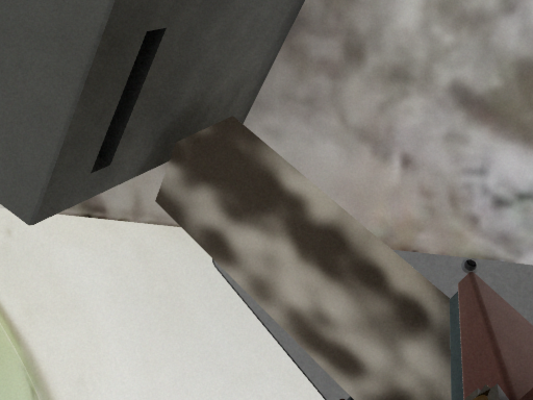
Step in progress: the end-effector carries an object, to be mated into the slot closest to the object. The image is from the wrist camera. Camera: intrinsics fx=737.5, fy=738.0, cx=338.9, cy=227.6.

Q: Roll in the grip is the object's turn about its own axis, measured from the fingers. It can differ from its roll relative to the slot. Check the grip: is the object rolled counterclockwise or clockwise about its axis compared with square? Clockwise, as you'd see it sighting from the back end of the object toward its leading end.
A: clockwise
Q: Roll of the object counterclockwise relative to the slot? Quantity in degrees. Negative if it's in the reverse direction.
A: -27
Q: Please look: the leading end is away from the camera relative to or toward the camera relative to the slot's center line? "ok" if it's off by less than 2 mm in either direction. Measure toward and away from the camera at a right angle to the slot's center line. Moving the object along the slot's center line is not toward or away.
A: away
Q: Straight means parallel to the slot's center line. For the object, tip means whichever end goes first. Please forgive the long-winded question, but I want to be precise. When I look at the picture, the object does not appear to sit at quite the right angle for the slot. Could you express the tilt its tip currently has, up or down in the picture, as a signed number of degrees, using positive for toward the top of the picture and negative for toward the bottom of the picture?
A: +7°
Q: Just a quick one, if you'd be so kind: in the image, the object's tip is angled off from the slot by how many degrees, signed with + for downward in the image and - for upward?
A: -7°
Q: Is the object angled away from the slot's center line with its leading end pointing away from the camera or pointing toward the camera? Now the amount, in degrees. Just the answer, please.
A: toward, 7°
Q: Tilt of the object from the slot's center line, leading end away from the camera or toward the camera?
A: toward
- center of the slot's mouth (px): (127, 103)
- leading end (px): (176, 142)
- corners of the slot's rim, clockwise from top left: (146, 31), (166, 27), (110, 165), (90, 173)
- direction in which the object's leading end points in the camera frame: [-0.74, -0.68, -0.02]
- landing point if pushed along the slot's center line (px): (160, 130)
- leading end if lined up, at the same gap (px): (145, 116)
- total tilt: 10°
